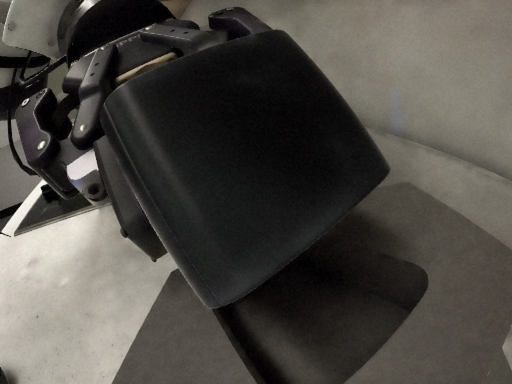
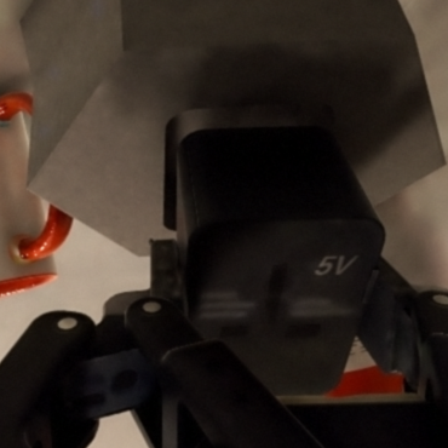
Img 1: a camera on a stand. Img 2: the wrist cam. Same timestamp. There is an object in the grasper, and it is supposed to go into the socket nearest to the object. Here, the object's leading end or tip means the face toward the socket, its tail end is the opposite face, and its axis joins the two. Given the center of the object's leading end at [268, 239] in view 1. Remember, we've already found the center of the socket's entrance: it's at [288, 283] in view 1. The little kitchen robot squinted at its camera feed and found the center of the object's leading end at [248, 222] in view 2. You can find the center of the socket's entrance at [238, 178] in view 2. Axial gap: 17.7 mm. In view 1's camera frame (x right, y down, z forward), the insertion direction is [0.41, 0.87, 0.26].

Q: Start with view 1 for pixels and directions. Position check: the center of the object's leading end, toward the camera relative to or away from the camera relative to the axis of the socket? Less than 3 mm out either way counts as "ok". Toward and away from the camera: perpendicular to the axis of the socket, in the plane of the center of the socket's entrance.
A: ok
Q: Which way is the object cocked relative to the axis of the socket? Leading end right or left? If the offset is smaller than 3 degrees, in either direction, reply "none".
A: Right
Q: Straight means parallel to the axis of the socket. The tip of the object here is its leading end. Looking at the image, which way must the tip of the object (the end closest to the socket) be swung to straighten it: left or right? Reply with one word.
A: left
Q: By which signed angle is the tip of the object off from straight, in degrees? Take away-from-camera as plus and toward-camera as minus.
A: -19°
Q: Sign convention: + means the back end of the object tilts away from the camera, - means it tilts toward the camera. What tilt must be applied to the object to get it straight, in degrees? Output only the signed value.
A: -19
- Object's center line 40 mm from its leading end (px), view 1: [197, 133]
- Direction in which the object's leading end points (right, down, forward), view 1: [0.56, 0.83, -0.06]
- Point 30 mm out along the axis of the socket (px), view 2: [252, 258]
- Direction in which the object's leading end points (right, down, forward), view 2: [-0.01, -0.58, 0.81]
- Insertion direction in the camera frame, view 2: [-0.06, -0.83, 0.56]
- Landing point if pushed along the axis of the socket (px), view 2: [239, 177]
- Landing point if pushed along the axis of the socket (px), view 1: [289, 281]
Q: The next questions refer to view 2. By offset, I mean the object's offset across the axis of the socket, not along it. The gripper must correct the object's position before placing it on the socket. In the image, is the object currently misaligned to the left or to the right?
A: To the right
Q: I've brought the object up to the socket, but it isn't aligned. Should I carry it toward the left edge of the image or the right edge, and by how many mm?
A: The left edge, 0.6 mm
